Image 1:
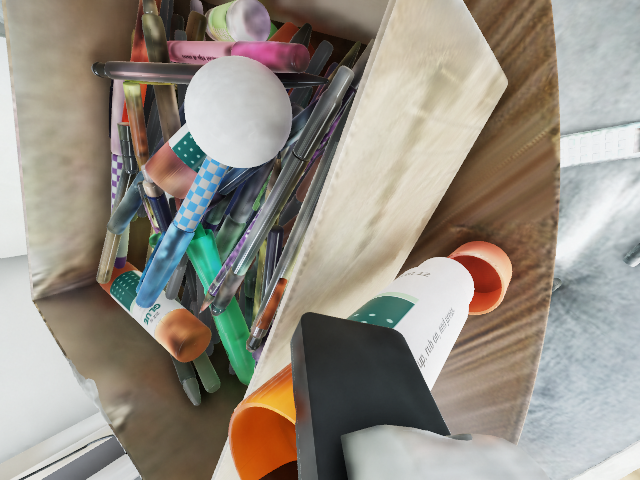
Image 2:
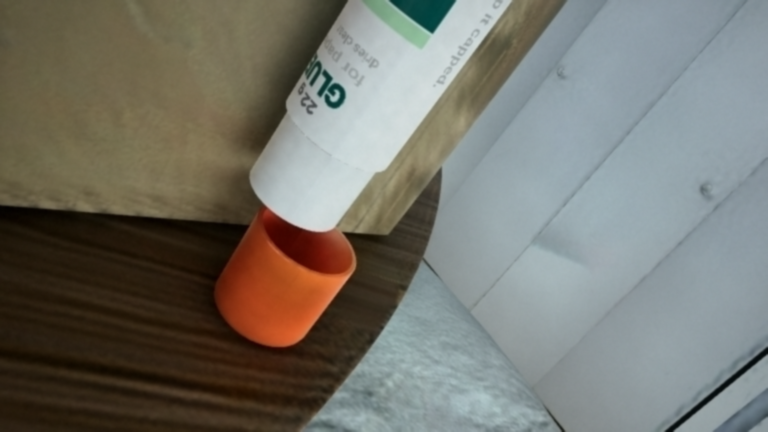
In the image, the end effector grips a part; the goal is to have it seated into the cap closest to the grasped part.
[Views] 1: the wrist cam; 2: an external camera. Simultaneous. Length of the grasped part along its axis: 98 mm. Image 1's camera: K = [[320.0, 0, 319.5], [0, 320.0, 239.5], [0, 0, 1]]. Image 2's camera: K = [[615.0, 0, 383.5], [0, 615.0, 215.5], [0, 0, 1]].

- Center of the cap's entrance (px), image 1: [468, 284]
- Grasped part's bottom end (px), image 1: [442, 285]
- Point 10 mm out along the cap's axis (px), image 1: [462, 292]
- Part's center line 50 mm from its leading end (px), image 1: [396, 340]
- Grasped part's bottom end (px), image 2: [294, 196]
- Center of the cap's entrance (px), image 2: [309, 237]
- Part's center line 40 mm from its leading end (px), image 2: [391, 55]
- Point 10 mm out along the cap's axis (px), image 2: [330, 206]
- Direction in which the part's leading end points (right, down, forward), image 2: [-0.56, 0.72, 0.42]
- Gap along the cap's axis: 6.1 mm
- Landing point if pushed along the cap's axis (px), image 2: [282, 215]
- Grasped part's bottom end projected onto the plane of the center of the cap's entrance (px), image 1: [446, 280]
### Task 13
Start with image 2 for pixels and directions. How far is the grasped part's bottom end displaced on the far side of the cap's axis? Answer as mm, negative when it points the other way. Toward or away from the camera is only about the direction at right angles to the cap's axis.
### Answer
2.1
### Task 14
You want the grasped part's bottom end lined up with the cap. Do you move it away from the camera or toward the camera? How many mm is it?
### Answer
Toward, 2.1 mm
